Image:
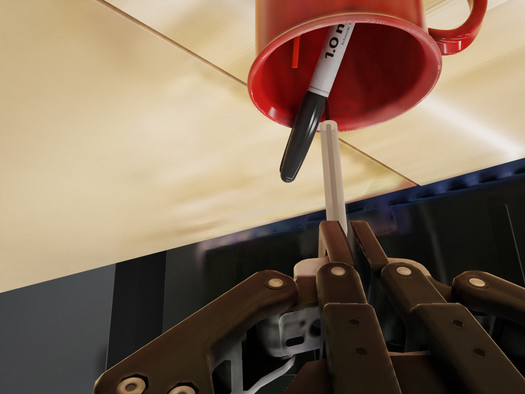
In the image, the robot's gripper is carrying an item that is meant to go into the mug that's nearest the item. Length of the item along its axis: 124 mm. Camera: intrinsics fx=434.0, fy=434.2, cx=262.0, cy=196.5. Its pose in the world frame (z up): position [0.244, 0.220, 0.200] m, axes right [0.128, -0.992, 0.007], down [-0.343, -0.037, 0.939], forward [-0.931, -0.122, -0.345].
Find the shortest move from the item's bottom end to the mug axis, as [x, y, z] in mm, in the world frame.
[7.2, -5.5, 0.0]
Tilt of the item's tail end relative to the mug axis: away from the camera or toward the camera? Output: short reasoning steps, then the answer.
Leading end at x=326, y=99
50 mm back along its center line: x=333, y=189
If it were straight, that would be at x=332, y=196
The difference has a component of 5.9 px toward the camera
At about 0.8 px/mm, that's 5.9 / 0.8 = 7.4 mm
Its tail end leans asin(7.4 / 50) = 9° that way, so its leading end points away from the camera
Final answer: toward
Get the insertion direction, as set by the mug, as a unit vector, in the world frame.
[0.00, 0.00, -1.00]
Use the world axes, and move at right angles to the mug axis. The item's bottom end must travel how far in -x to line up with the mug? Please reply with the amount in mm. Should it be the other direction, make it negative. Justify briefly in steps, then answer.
Move right ≈ 7.5 mm, along [0.32, -0.95, 0.00]
Move away from the camera ≈ -5.1 mm, along [-0.95, -0.32, 0.00]
x: 7.5 × 0.32 + -5.1 × -0.95 = 7.2 mm
Final answer: -7.2
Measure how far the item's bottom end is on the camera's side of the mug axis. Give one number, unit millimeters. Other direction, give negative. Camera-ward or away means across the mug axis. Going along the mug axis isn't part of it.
-5.1
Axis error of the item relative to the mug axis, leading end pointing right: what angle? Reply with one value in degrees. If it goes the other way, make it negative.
-1
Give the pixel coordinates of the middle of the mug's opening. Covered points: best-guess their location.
x=341, y=87
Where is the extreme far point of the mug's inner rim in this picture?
x=343, y=130
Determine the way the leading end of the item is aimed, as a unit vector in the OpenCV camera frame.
[0.01, -0.88, 0.48]
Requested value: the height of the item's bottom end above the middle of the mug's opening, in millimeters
1.8
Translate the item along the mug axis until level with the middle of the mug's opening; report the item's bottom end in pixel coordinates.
x=325, y=95
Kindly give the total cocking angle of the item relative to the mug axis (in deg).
8
